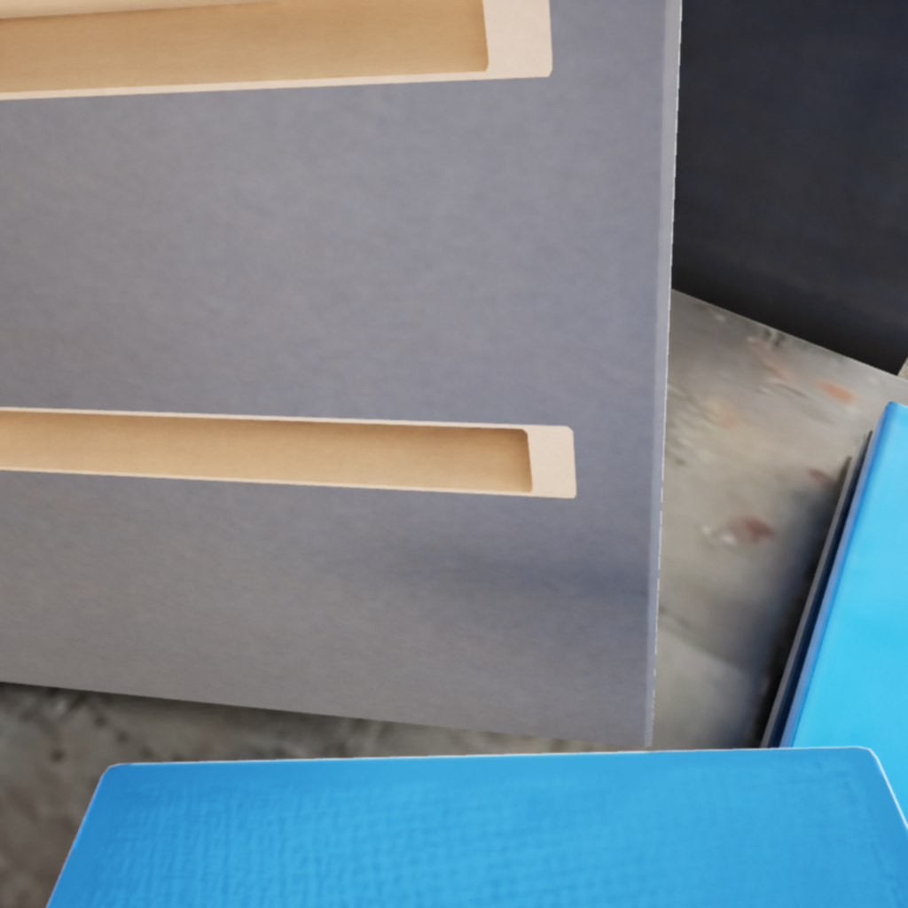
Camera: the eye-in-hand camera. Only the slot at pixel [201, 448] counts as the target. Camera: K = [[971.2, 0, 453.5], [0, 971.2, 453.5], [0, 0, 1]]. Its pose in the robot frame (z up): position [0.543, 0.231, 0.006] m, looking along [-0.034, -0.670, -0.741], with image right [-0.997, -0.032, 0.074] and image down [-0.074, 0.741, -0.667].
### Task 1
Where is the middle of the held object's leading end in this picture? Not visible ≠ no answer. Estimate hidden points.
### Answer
[489, 773]
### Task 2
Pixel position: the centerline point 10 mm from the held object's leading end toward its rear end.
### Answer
[489, 874]
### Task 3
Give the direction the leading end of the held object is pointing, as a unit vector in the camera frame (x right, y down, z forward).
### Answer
[0.03, -0.56, 0.83]
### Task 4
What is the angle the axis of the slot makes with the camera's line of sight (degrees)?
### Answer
52.6
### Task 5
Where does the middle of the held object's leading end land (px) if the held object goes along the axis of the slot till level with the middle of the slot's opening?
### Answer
[525, 549]
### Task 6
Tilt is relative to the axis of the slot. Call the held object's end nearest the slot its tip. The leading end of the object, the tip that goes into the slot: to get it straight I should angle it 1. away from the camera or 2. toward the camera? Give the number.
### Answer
2
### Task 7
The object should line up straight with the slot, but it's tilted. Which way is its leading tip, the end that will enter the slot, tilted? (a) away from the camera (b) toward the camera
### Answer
a
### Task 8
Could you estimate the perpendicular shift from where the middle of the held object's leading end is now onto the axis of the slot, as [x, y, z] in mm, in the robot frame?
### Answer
[35.2, -5.1, 6.8]
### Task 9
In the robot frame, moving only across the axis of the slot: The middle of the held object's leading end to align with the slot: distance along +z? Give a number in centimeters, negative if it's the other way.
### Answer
+0.68
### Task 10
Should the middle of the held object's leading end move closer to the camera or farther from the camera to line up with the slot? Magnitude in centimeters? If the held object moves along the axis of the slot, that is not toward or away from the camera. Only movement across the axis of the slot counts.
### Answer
0.03 cm closer
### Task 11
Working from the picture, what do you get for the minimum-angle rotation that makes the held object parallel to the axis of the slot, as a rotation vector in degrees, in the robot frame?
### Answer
[-13, 2, -7]
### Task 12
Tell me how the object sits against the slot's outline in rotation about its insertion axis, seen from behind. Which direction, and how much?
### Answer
Clockwise, 3.3 degrees
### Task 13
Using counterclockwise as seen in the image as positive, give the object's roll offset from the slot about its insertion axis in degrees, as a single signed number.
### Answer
-3.3
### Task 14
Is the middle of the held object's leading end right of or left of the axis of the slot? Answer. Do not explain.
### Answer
Right
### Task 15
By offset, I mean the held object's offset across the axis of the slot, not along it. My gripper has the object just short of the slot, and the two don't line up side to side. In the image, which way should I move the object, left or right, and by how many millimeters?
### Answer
Left, 36.2 mm
